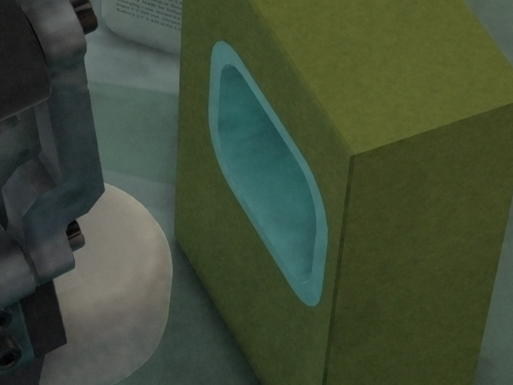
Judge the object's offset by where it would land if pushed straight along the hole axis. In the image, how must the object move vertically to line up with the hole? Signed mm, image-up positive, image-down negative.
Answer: +7 mm

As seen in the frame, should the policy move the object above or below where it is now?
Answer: Above

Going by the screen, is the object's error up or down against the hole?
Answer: The error is down on the screen.

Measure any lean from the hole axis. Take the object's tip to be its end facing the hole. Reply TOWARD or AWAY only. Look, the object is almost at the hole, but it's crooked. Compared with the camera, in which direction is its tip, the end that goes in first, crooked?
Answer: AWAY

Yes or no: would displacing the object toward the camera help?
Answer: No

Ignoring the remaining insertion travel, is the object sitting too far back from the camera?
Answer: No.
